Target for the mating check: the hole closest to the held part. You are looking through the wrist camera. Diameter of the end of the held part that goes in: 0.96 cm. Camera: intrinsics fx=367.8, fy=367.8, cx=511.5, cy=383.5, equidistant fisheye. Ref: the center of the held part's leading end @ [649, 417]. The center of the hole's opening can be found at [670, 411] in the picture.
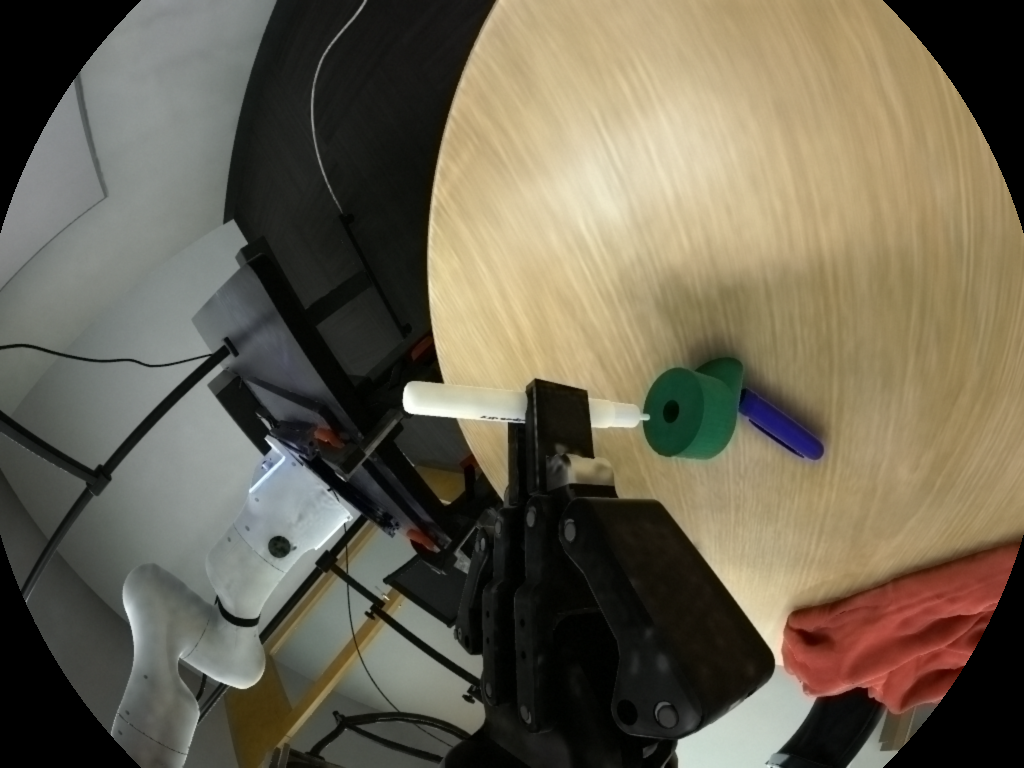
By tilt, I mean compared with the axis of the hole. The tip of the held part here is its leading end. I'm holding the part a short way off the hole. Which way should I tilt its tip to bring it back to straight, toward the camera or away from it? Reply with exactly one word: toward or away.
toward
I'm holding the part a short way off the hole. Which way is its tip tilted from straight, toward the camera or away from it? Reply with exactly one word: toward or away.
away
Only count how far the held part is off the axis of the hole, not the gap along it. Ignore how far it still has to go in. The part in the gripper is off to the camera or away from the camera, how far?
Away from the camera, 5.6 mm.
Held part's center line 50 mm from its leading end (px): [553, 409]
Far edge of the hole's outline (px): [663, 410]
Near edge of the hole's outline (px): [678, 412]
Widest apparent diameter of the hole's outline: 23 px
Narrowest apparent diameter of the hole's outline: 16 px
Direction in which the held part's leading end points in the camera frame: [0.90, 0.10, 0.43]
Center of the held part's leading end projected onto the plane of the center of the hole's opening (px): [660, 419]
